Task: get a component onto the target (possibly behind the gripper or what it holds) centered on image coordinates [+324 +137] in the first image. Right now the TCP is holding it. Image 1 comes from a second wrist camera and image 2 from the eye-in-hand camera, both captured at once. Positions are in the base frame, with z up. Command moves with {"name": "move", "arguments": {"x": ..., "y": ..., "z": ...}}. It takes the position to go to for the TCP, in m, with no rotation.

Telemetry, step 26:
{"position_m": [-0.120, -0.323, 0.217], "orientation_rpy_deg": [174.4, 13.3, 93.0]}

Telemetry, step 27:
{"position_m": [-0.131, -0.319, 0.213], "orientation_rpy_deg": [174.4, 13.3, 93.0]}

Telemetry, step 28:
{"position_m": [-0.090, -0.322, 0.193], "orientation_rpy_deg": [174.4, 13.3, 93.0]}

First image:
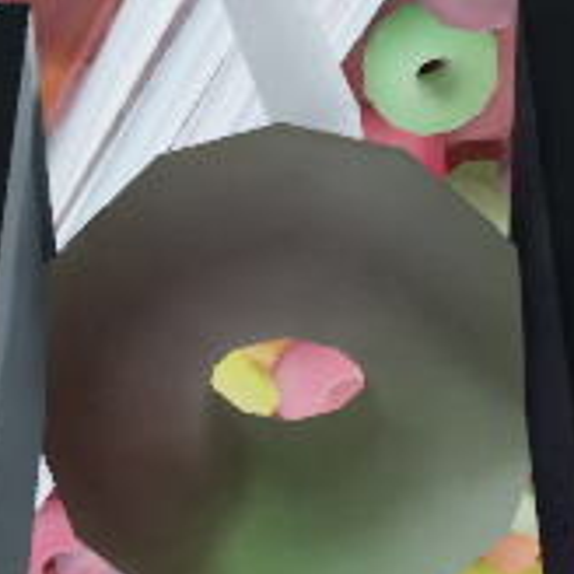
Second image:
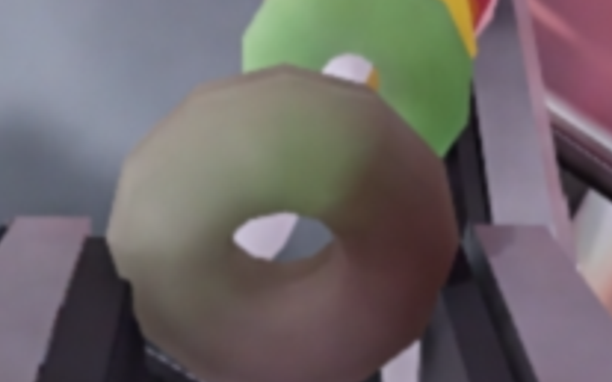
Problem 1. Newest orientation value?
[174.4, 13.3, 93.0]
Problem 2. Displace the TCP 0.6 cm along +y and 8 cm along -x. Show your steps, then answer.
Now at [-0.090, -0.322, 0.193]
Move by [-0.080, 0.006, 0.000]
x: -0.090 - 0.080 = -0.170
y: -0.322 + 0.006 = -0.316
z: 0.193 + 0.000 = 0.193
So: {"name": "move", "arguments": {"x": -0.170, "y": -0.316, "z": 0.193}}
